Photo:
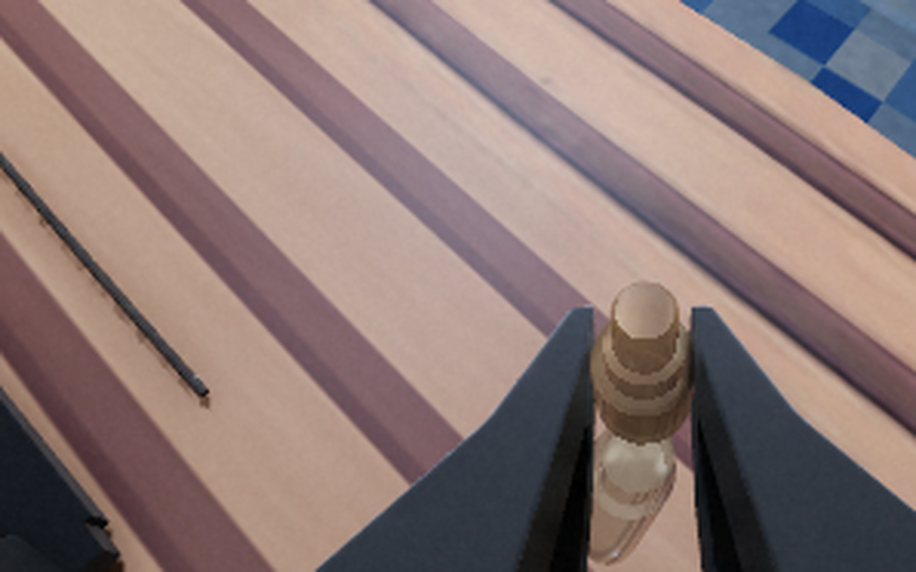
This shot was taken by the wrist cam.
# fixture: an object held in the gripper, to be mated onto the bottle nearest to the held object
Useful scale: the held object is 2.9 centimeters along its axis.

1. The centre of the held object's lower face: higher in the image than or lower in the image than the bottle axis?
higher

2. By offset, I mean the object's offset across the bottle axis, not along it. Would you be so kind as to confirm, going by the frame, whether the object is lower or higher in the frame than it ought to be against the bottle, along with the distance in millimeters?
Higher, 6.7 mm

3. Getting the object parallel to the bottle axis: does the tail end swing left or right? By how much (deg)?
right, 5°

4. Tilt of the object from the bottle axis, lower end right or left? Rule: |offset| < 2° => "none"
right

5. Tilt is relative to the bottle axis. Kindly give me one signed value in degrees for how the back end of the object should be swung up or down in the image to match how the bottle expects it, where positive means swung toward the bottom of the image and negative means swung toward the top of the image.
+2°
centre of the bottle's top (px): (637, 452)
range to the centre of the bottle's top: 12.4 cm

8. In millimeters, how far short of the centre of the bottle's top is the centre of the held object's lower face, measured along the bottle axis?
Hard to tell when looking along the axis: about 1 to 15 mm. A side view would help.
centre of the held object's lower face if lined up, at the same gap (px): (641, 442)
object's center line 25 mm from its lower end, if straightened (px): (663, 330)
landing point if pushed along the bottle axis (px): (640, 403)
